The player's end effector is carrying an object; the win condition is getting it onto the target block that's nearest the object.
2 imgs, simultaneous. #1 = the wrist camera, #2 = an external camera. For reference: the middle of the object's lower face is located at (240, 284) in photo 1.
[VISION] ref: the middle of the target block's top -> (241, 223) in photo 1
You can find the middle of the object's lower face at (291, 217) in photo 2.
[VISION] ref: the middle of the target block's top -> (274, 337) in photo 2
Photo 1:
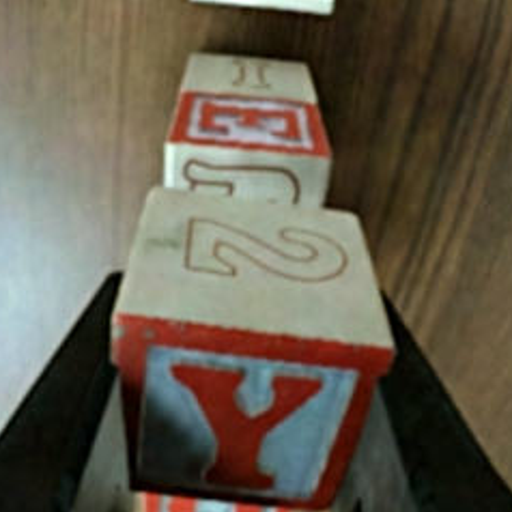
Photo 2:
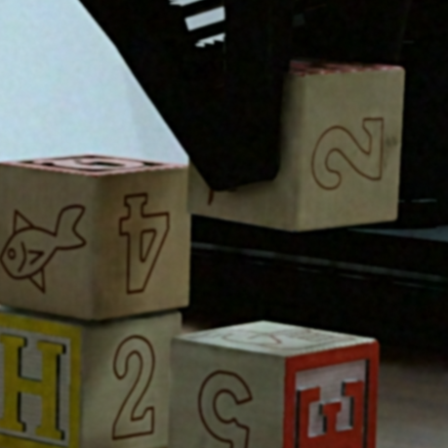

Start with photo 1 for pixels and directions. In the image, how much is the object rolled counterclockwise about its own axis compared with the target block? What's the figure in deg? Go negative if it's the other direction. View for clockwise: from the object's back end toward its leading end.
-3
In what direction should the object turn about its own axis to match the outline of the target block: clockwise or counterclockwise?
counterclockwise
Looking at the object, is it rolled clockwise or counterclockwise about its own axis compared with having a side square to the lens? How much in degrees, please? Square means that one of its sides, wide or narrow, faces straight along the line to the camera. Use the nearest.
clockwise, 8°
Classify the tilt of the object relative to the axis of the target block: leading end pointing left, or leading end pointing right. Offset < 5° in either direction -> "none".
none
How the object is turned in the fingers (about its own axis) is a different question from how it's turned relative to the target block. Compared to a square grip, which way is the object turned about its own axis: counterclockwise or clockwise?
clockwise
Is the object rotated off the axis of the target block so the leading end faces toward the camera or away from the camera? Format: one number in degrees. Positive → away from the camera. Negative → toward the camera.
1
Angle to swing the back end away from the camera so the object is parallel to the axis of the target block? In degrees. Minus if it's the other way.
1
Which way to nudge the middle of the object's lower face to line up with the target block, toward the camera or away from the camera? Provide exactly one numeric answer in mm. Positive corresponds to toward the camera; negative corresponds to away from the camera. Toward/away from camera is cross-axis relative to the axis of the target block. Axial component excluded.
-3
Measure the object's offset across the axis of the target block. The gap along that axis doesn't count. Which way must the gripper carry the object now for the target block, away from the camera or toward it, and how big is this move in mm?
Away from the camera, 3 mm.
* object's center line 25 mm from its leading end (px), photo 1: (237, 400)
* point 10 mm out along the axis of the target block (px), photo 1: (241, 252)
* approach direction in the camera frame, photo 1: [0.05, -0.57, 0.82]
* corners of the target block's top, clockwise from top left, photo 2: (167, 335), (264, 319), (381, 338), (286, 356)
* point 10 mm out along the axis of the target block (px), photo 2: (276, 287)
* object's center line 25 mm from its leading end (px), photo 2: (297, 89)
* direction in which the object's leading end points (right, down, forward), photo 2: [-0.03, 0.98, 0.18]
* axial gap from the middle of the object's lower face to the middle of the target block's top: 24 mm
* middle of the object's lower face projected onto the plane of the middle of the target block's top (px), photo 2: (287, 339)
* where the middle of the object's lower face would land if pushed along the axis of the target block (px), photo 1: (242, 208)
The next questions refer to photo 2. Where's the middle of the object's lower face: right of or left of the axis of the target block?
right
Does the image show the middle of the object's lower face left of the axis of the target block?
no
